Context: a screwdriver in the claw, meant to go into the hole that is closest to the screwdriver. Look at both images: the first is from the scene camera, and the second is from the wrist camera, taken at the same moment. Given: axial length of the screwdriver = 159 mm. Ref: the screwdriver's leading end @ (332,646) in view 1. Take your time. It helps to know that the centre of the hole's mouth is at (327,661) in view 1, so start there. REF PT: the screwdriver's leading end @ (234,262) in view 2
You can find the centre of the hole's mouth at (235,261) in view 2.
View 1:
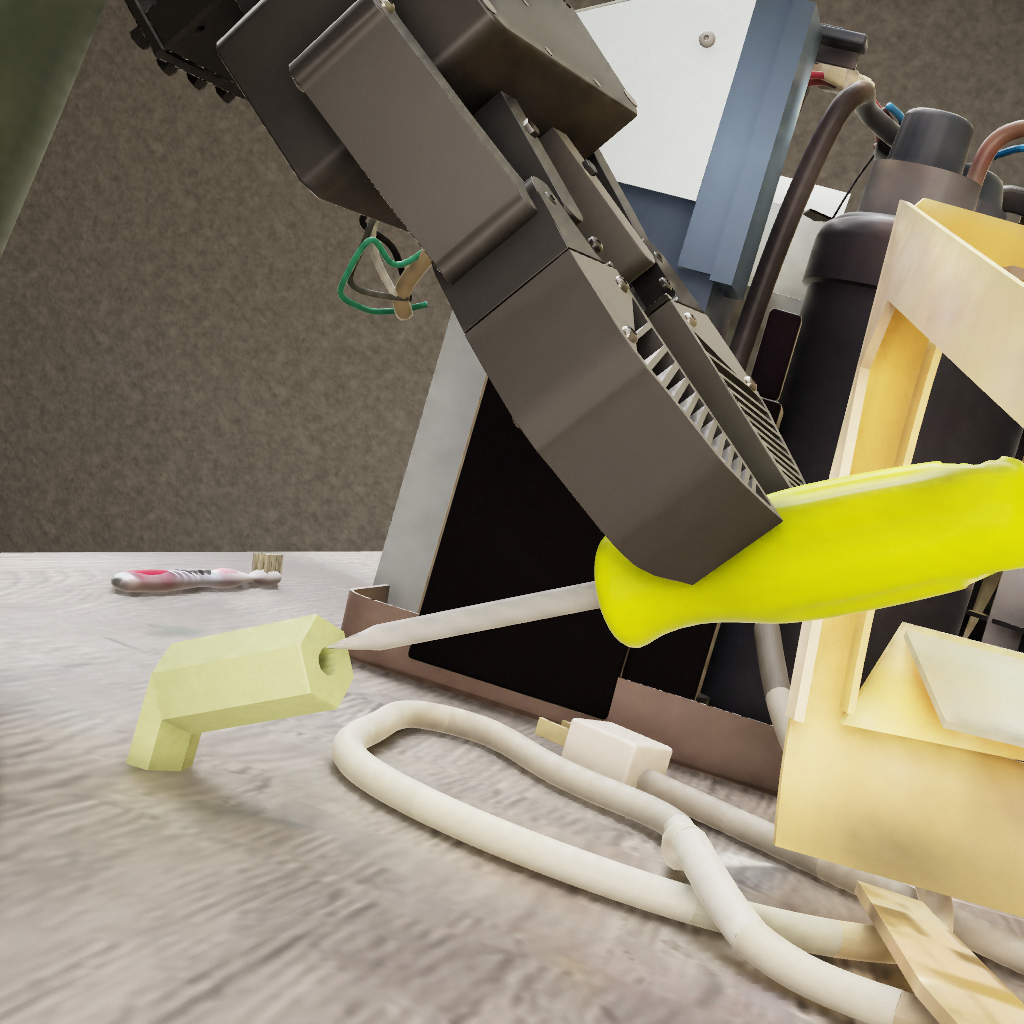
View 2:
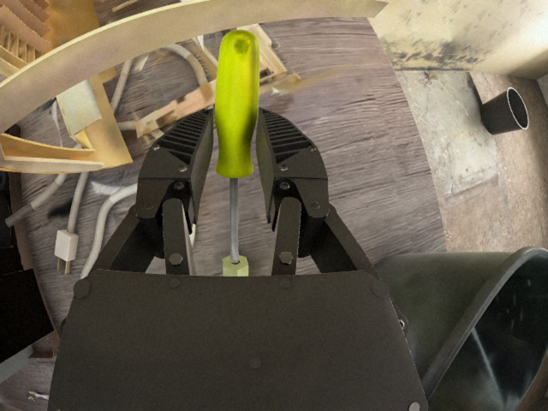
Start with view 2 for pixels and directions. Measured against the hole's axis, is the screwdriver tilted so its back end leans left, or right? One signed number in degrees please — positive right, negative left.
0
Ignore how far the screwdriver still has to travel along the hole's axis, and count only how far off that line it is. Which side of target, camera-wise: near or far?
Near.
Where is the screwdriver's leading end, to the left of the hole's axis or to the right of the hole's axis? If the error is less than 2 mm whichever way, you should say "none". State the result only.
none
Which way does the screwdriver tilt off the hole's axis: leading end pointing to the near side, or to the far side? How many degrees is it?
0 degrees
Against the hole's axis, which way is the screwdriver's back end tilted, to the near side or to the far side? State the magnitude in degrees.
0 degrees
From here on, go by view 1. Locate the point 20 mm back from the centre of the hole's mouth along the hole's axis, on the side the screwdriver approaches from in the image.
(403,647)
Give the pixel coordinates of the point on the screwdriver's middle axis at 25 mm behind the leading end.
(427,627)
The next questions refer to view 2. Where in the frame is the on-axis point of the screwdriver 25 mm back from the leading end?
(234,234)
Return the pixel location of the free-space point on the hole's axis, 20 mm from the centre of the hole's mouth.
(235,240)
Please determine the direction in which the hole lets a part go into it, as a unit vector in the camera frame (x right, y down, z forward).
[-0.08, 0.91, 0.40]
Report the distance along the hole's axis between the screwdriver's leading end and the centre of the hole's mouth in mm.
1 mm
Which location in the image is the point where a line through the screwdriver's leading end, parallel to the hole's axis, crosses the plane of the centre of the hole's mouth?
(234,264)
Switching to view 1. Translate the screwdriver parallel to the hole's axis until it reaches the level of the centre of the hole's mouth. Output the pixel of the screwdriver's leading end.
(327,647)
